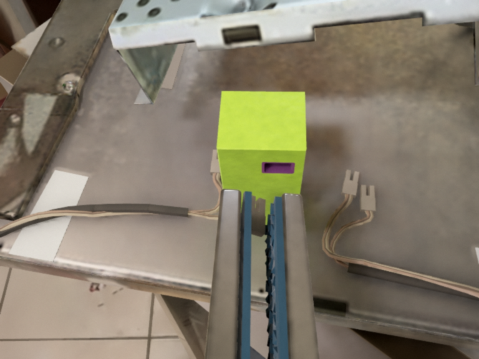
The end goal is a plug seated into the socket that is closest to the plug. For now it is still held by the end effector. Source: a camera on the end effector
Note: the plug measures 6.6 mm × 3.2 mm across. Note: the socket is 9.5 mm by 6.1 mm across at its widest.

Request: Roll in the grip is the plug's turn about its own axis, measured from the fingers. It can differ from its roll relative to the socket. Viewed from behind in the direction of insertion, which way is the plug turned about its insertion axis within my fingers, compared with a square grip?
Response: Clockwise
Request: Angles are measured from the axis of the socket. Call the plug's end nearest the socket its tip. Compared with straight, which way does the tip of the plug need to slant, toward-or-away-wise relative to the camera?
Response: Toward the camera
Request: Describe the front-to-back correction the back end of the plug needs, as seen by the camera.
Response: Leaning away from the camera
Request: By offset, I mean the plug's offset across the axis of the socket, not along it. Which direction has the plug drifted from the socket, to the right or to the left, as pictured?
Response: It has drifted to the left.
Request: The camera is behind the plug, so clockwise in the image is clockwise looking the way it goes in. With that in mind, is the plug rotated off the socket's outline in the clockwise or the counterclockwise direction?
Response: It's rotated off in the clockwise direction.
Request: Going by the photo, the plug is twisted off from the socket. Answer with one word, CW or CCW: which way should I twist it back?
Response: CCW
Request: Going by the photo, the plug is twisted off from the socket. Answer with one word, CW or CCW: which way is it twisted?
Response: CW
